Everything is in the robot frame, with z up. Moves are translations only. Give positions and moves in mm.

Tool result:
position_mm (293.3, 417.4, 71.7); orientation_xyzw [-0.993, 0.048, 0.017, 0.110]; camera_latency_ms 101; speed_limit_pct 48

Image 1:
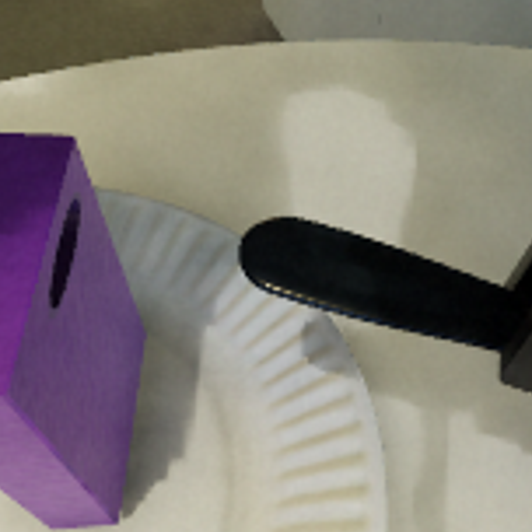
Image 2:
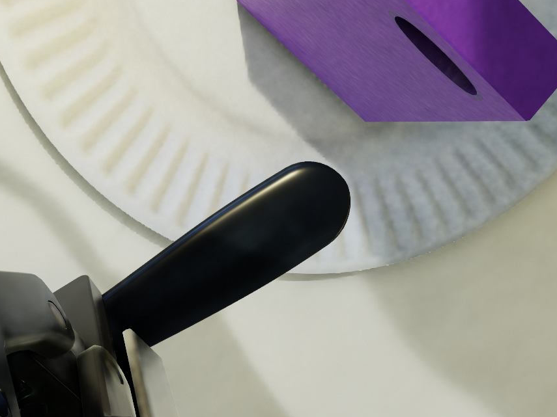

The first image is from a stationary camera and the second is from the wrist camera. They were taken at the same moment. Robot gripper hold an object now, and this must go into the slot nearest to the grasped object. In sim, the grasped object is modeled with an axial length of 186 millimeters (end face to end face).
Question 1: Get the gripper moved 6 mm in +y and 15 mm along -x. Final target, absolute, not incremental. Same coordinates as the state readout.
(278.3, 423.4, 71.7)
